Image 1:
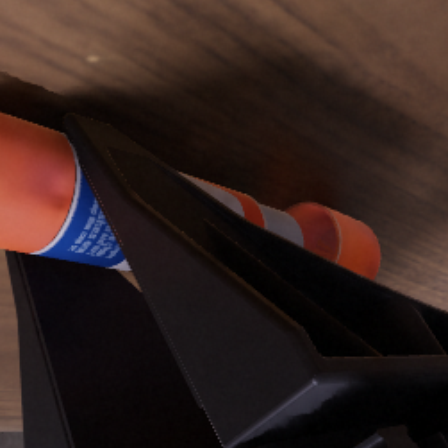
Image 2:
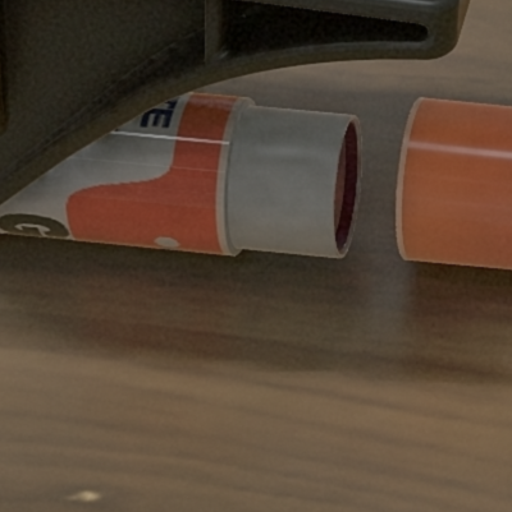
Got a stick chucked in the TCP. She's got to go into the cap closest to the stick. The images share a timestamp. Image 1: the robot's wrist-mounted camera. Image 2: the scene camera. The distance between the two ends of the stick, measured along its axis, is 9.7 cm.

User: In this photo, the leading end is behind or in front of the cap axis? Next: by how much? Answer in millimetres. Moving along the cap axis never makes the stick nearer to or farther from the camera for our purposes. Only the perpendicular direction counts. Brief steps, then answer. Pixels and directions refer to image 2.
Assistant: Image 2: leading end at (348,186), cap at (412,178)
Image 1: leading end at (271,250), cap at (301,245)
Let g be the gap along the axis, d the offset away from image 2's camera, and s the offset downward in image 2
s ≈ 2.4 mm
In image 2 it looks 10.5 mm out along the axis: 0.98 g - 0.19 d = 10.5
In image 1 it looks 4.2 mm across the axis (down is positive): -1.0 d = 4.2
Solving: g = 9.9 mm, d = -4.2 mm
So: 4.2 mm in front

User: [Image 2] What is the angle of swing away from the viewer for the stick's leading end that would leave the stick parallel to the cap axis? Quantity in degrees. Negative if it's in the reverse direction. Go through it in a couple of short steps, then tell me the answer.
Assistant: Leading end at (348,186)
30 mm back along its center line: (173,170)
If it were straight, that would be at (174,170)
The difference has a component of 1.1 px toward the viewer
At about 1.48 px/mm, that's 1.1 / 1.48 = 0.7 mm
Its tail end leans asin(0.7 / 30) = 1° that way, so its leading end points away from the viewer
So: -1
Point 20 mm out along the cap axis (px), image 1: (259,232)
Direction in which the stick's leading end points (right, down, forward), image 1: [0.68, 0.18, 0.71]
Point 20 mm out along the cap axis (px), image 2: (296,167)
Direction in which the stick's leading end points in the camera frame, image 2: [0.98, 0.10, -0.18]
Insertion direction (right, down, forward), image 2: [0.97, 0.10, -0.20]
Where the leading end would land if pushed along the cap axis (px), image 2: (406,192)
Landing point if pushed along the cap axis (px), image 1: (290,256)
